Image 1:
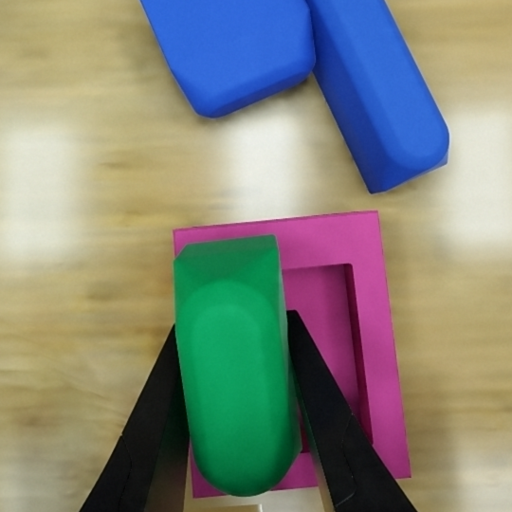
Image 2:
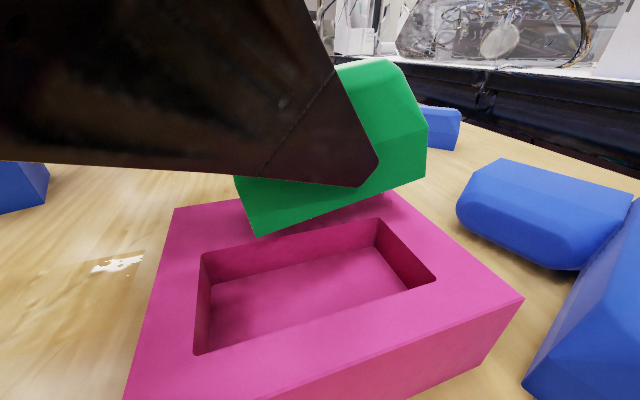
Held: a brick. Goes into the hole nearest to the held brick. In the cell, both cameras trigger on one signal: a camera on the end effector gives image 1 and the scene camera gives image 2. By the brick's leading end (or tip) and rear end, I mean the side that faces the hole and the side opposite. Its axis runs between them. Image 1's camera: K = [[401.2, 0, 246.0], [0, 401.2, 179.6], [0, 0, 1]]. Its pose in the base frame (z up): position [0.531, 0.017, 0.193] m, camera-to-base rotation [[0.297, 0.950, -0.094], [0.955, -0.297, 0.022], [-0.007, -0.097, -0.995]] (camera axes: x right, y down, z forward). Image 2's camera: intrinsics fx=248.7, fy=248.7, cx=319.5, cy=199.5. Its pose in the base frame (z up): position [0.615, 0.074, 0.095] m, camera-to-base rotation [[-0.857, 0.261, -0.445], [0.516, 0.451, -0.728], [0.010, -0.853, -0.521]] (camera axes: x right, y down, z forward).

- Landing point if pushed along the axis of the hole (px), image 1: (241, 320)
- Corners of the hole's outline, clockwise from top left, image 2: (200, 253), (378, 216), (438, 280), (191, 358)
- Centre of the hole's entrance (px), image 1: (317, 356)
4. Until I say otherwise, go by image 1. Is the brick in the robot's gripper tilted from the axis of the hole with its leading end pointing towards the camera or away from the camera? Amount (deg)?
Towards, 10°
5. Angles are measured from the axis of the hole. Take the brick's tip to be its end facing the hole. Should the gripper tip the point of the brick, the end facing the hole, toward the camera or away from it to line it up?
Away from it
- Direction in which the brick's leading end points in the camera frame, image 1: [0.03, -0.08, 1.00]
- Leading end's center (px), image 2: (330, 186)
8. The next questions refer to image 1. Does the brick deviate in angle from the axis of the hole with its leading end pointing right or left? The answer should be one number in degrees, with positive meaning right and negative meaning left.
4
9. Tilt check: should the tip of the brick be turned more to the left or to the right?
left
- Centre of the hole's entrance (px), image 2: (313, 266)
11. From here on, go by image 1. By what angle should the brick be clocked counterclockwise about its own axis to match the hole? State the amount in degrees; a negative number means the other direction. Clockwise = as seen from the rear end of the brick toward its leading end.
-1
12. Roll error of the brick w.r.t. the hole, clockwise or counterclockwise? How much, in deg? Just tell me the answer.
Counterclockwise, 1°
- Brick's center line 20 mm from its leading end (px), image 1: (238, 359)
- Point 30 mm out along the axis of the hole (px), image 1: (334, 391)
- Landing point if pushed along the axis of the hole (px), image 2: (329, 211)
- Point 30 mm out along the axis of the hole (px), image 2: (312, 179)
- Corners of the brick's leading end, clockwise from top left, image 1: (184, 244), (275, 233), (297, 411), (208, 420)
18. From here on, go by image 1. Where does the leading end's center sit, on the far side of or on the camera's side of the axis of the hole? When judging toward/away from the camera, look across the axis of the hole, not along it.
Camera's side
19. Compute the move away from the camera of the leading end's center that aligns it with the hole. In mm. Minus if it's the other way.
20
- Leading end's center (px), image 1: (241, 328)
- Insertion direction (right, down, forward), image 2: [-0.01, 0.85, 0.52]
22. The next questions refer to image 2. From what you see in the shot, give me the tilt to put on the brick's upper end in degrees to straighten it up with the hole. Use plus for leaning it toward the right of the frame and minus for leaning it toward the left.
10°
